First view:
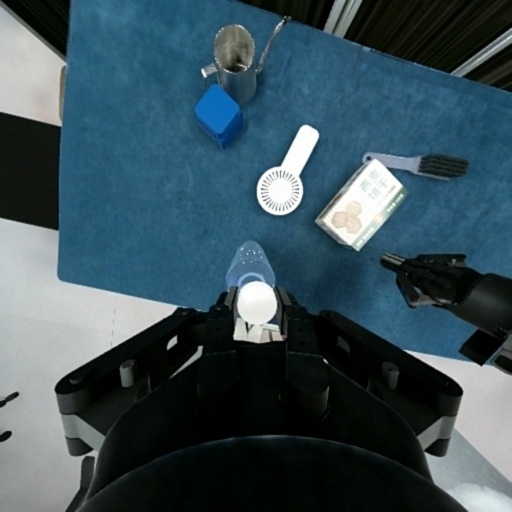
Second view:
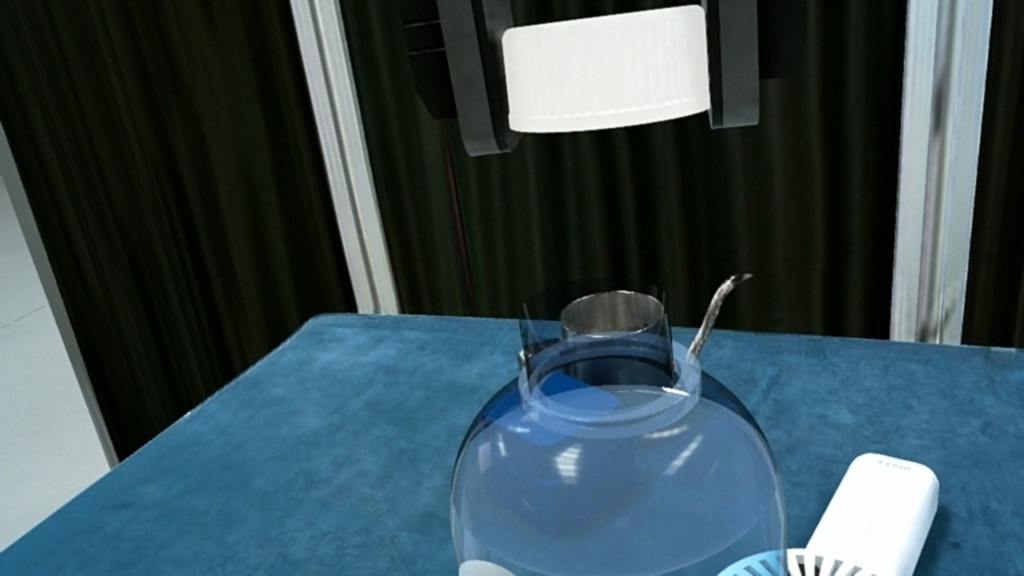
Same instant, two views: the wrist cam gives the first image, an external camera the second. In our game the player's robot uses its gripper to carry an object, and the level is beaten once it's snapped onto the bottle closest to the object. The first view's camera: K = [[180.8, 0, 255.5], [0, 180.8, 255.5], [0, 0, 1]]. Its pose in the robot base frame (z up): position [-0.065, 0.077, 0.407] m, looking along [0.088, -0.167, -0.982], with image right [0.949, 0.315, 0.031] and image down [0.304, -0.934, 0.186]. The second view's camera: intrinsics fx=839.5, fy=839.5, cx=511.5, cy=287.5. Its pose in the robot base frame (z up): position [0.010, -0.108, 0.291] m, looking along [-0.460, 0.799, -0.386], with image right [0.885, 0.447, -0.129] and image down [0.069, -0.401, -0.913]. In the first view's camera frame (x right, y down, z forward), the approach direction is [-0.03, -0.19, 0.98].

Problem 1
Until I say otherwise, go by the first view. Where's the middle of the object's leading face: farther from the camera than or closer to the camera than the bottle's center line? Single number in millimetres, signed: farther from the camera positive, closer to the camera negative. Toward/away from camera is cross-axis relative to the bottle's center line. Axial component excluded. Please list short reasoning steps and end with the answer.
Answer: The first view: leading end at (256, 299), bottle at (251, 287)
The second view: leading end at (609, 115), bottle at (608, 371)
Let g be the gap along the axis, d the offset away from the first view's camera, and s the offset to the right in the first view
s ≈ 4.0 mm
In the first view it looks 10.9 mm out along the axis: 0.35 g + 0.94 d - 0.03 s = 10.9
In the second view it looks 40.1 mm out along the axis: 0.87 g - 0.49 d - 0.02 s = 40.1
Solving: g = 43.6 mm, d = -4.5 mm
Answer: -4.5

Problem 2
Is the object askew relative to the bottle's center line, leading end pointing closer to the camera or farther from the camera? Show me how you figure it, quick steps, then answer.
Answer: If it were straight, the object would be seen about 24° from end-on
It's seen about 19° from end-on
Its back end leans 24 - 19 = 5° closer to the camera, so its leading end points farther from the camera
Answer: Farther

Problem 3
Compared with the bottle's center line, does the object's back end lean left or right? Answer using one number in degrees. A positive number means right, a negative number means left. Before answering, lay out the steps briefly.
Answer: Leading end at (256, 299)
10 mm back along its center line: (257, 303)
If it were straight, that would be at (257, 305)
The difference has a component of 0.0 px left
At about 1.25 px/mm, that's 0.0 / 1.25 = 0.0 mm
Its back end leans asin(0.0 / 10) = 0° that way
Answer: 0

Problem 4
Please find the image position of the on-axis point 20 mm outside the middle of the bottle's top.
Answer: (252, 294)

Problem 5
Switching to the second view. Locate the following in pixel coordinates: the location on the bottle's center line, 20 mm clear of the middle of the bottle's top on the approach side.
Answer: (597, 265)

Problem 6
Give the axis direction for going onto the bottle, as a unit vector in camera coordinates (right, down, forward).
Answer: [0.13, 0.91, 0.39]

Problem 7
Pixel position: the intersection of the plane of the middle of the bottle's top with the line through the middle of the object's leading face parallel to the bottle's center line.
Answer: (630, 357)

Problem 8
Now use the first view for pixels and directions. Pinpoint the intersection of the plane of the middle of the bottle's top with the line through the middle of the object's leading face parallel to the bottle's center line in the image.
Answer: (255, 282)

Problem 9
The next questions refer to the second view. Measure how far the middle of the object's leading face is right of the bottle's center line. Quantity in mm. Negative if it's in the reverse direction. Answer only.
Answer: +4.1
